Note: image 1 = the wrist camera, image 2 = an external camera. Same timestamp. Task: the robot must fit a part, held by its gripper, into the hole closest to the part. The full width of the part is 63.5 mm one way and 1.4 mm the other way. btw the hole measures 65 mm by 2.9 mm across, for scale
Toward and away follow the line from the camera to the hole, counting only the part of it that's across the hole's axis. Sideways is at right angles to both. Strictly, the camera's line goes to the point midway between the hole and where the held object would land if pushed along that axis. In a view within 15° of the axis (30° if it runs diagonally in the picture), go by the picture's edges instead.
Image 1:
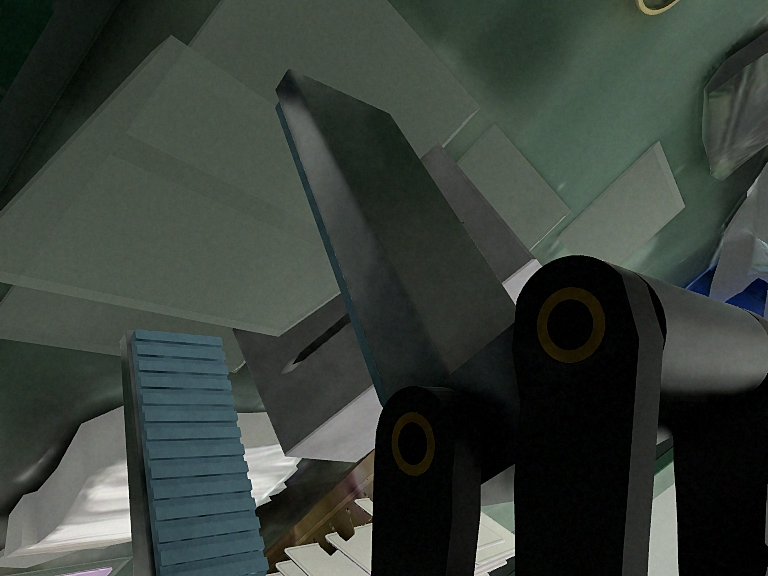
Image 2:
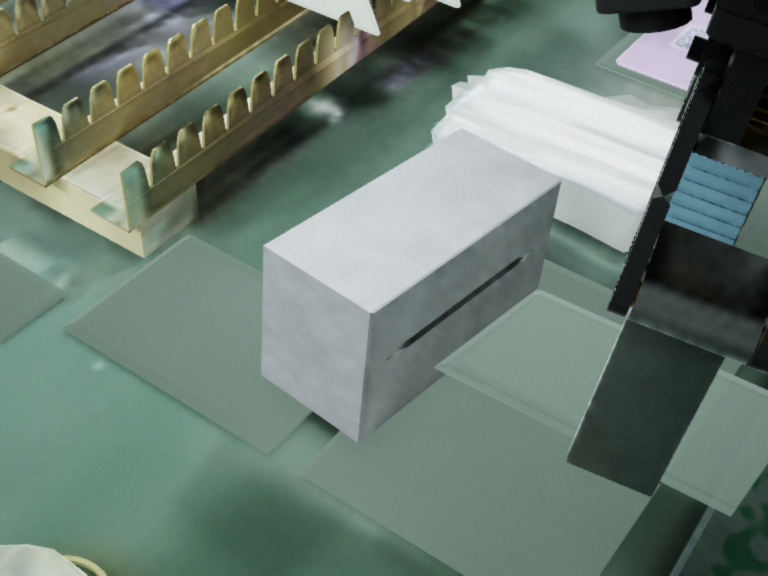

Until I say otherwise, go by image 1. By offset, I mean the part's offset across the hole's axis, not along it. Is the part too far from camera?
No
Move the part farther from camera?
Yes
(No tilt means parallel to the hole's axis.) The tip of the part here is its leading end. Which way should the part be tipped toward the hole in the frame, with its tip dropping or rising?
dropping
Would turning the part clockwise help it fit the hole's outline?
No.
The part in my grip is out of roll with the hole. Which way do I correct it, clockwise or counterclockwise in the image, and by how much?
Counterclockwise, by 8.4°.
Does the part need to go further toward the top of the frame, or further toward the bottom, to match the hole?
Further toward the bottom
